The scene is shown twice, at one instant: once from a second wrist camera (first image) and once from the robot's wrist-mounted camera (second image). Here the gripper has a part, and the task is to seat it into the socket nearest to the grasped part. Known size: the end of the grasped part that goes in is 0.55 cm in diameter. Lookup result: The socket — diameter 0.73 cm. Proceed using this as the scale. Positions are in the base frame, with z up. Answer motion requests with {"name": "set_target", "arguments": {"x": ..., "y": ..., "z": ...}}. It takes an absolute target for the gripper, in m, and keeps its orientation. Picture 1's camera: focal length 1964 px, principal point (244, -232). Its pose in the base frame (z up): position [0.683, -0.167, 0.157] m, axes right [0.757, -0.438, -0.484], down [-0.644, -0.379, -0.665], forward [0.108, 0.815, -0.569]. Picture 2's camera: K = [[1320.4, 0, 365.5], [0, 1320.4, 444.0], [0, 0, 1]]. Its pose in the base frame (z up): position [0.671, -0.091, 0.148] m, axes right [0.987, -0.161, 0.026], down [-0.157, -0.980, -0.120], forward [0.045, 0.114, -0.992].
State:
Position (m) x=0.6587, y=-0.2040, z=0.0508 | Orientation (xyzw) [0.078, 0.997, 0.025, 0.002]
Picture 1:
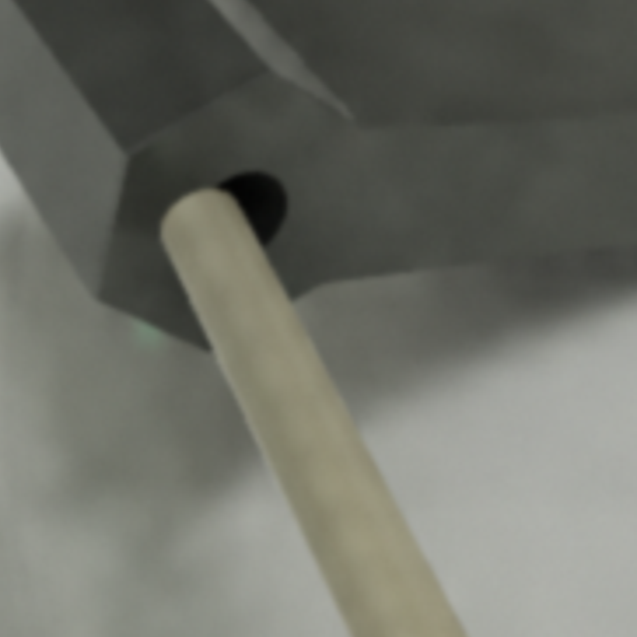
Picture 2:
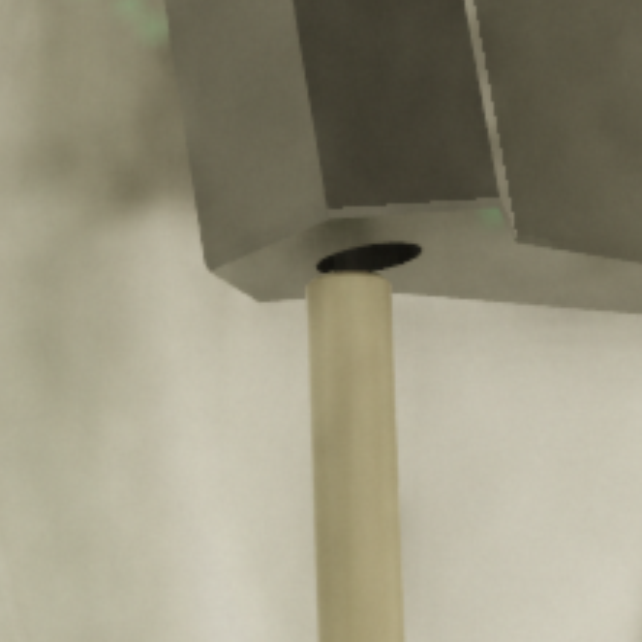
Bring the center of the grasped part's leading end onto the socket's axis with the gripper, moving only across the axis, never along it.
{"name": "set_target", "arguments": {"x": 0.6606, "y": -0.2040, "z": 0.0459}}
